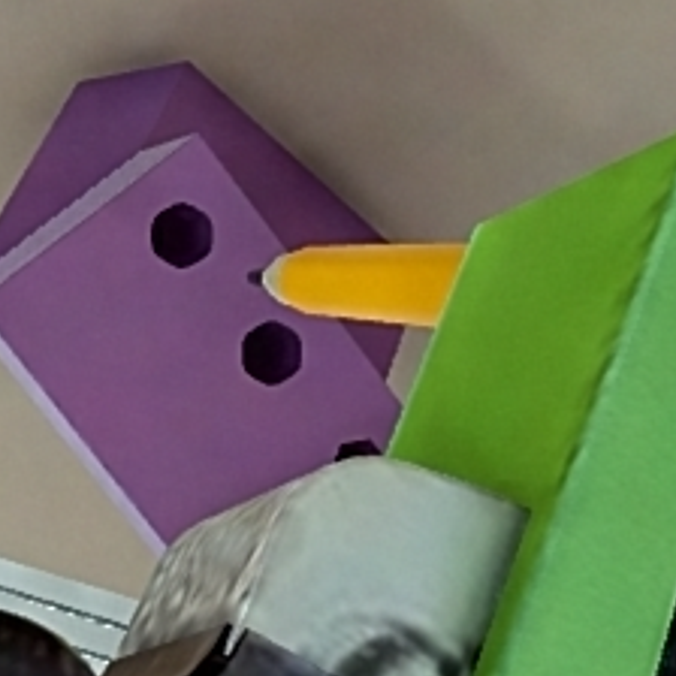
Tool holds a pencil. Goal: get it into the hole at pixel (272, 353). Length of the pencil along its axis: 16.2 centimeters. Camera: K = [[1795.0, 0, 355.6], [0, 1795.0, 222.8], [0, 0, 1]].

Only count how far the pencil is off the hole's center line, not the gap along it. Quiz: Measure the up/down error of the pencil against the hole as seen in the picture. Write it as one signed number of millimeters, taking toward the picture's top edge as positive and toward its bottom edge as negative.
+10.7 mm

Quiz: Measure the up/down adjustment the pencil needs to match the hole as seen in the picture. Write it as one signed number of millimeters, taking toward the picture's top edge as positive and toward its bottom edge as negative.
-10.7 mm

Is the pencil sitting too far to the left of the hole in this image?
Yes
